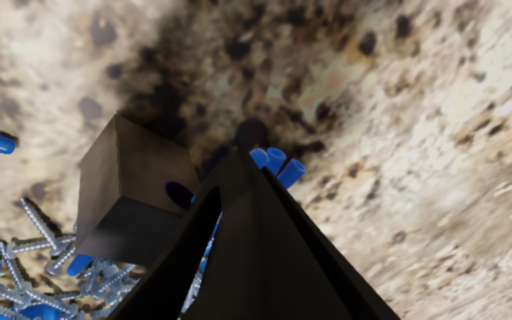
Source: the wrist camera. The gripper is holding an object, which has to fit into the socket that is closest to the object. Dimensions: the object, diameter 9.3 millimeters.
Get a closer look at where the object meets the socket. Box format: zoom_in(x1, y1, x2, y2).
zoom_in(130, 140, 280, 290)
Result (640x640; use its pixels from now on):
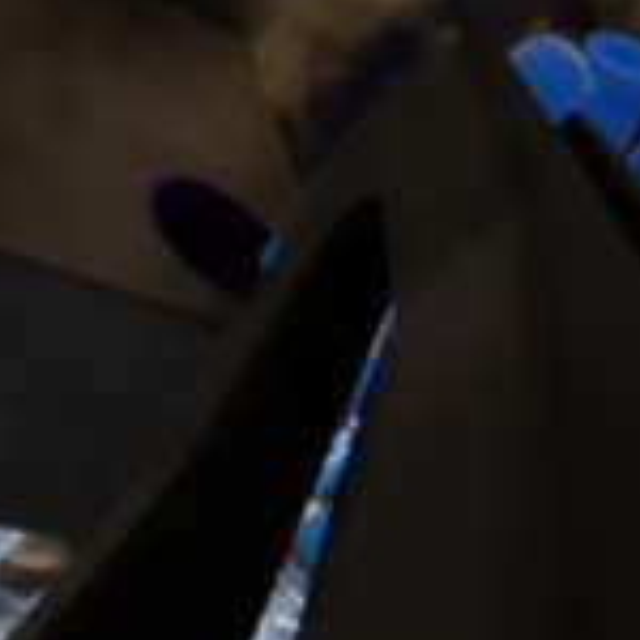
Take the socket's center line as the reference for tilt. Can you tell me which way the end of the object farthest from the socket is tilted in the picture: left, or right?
Right
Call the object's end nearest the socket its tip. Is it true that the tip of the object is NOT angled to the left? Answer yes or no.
no
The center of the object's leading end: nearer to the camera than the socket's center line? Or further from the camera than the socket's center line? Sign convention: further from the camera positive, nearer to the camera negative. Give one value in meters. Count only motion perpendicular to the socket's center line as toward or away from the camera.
-0.003
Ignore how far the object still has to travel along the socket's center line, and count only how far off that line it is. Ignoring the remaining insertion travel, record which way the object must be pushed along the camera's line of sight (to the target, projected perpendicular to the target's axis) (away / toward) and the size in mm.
Away, 3 mm
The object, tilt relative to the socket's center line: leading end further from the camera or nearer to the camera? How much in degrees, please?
Further, 3°
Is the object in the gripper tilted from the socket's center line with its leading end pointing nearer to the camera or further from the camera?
Further
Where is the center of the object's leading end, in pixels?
[308, 292]
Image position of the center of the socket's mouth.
[220, 237]
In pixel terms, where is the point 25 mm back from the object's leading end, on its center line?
[543, 83]
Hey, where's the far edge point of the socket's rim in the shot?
[248, 211]
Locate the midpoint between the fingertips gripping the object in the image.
[465, 126]
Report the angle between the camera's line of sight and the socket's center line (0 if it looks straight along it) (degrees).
61°
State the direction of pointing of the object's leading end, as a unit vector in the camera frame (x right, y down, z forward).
[-0.71, 0.63, 0.30]
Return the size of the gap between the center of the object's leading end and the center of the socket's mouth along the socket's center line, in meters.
0.003 m
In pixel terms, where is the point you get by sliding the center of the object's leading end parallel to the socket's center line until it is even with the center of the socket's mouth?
[284, 318]
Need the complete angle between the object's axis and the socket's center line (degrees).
6°
